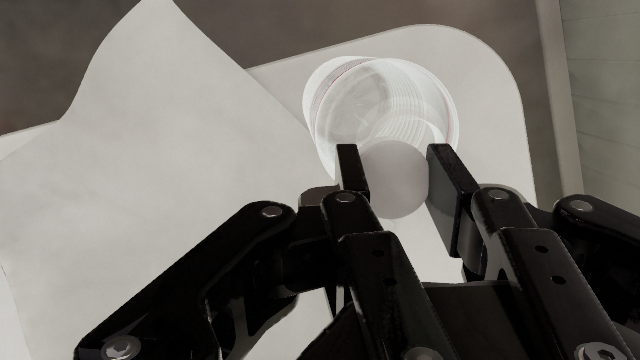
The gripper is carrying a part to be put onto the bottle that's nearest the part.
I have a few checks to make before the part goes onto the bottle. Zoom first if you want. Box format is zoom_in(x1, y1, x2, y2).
zoom_in(280, 60, 510, 290)
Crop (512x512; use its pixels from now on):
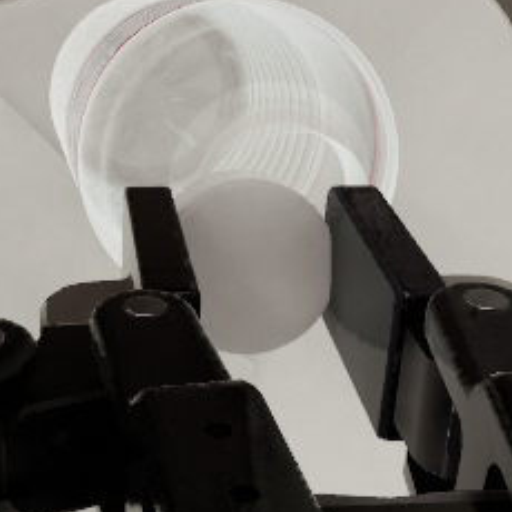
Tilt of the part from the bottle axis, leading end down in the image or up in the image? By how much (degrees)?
5° down
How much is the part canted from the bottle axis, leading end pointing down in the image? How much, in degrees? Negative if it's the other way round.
5
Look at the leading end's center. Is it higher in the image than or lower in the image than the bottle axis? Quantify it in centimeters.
0.7 cm lower
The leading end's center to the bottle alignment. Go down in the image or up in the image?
up
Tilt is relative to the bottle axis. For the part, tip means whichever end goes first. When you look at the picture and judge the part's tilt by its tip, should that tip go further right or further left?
The tip should go further left.
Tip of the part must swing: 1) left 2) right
1
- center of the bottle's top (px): [279, 192]
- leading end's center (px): [235, 255]
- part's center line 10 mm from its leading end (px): [246, 266]
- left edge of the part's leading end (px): [150, 256]
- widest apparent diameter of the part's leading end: 173 px
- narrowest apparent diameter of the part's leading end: 167 px
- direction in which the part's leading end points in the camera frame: [-0.03, -0.17, 0.99]
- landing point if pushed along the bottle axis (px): [217, 234]
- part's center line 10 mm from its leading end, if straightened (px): [249, 271]
